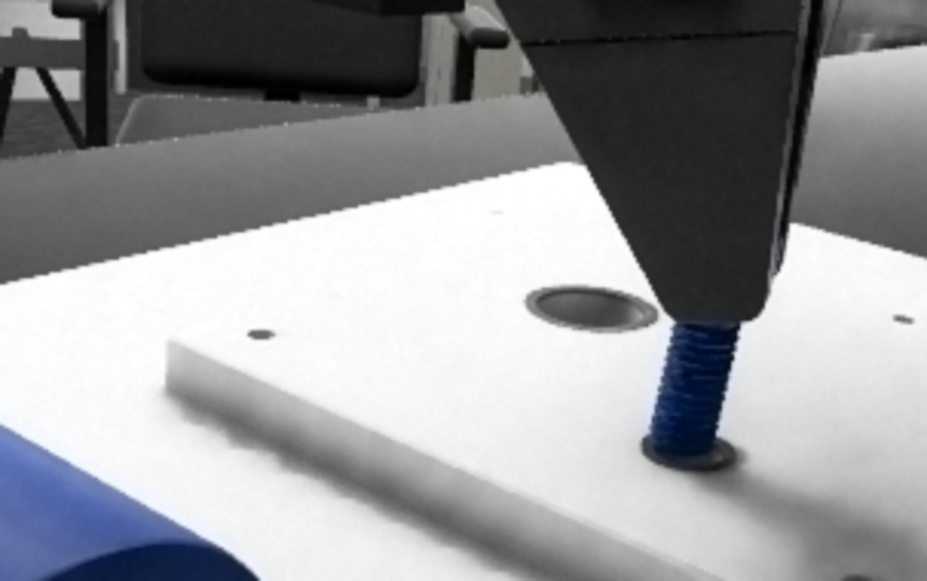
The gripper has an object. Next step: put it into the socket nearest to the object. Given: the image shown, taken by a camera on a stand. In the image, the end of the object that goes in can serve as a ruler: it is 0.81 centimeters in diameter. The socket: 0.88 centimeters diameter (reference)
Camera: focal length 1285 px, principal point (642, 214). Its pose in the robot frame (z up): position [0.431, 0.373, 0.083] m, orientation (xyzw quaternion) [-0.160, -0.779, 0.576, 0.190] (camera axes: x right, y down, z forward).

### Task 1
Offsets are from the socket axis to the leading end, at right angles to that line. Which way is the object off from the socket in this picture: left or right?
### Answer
left
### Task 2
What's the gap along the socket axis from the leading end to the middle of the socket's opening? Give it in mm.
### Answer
1 mm
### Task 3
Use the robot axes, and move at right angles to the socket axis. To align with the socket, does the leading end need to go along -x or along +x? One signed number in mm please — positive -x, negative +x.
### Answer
+1
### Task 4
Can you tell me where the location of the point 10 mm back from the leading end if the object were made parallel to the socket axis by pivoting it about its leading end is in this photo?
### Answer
(690, 367)
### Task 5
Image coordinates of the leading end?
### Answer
(680, 443)
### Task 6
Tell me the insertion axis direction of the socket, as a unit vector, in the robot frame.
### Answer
[0.00, 0.00, -1.00]
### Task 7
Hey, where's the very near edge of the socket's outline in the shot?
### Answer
(685, 465)
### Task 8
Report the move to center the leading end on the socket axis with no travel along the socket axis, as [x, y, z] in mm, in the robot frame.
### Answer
[-1.3, 0.0, 0.0]
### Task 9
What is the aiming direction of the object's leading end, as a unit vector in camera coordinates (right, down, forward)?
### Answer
[-0.20, 0.95, 0.25]
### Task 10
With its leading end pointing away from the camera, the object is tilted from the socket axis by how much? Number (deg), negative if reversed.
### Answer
-1
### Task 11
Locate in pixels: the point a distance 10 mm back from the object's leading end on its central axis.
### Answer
(697, 368)
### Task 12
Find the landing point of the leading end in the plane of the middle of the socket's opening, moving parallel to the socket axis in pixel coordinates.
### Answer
(679, 450)
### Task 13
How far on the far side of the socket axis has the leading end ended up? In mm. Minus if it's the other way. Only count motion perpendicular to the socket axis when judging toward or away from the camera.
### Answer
-1
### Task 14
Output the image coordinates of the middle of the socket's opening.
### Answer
(687, 449)
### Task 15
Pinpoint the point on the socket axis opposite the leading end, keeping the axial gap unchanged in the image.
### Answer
(688, 442)
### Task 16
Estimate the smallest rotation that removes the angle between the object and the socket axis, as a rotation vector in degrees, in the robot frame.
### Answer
[2, 5, 0]
